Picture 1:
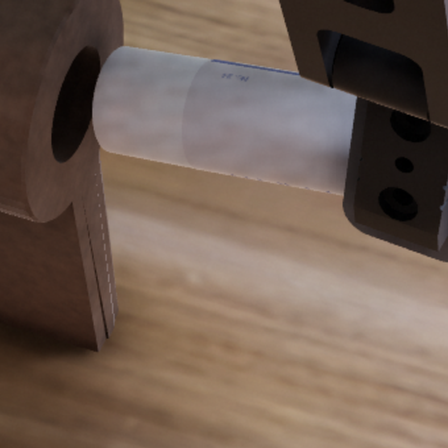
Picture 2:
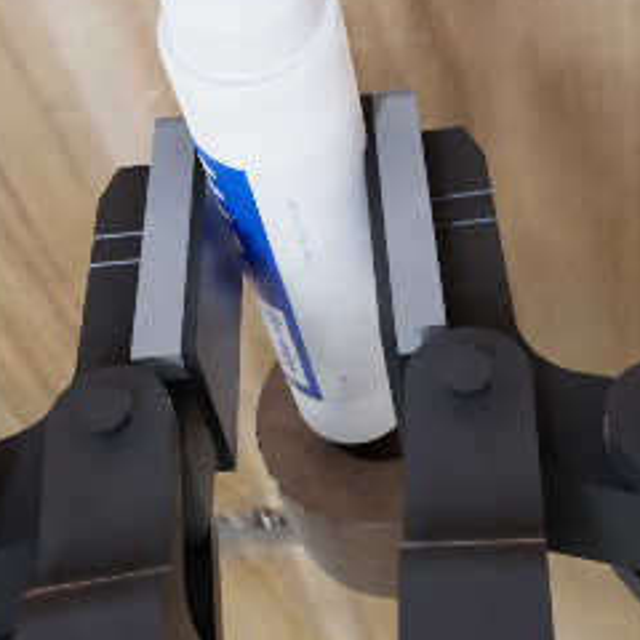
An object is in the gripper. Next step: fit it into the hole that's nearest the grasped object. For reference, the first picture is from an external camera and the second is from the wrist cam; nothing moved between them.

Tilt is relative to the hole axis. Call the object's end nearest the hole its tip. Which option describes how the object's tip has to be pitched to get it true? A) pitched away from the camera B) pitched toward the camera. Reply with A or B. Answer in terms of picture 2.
B
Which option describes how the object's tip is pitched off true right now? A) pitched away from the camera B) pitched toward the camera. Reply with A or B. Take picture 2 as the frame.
A
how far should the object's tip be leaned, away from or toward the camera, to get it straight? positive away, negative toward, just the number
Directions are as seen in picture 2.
-11°
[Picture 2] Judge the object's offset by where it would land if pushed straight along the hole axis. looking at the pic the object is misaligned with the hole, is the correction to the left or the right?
to the right
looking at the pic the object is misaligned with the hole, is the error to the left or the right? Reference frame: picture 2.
to the left
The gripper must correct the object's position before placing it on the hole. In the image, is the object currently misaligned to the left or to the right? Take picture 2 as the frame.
To the left
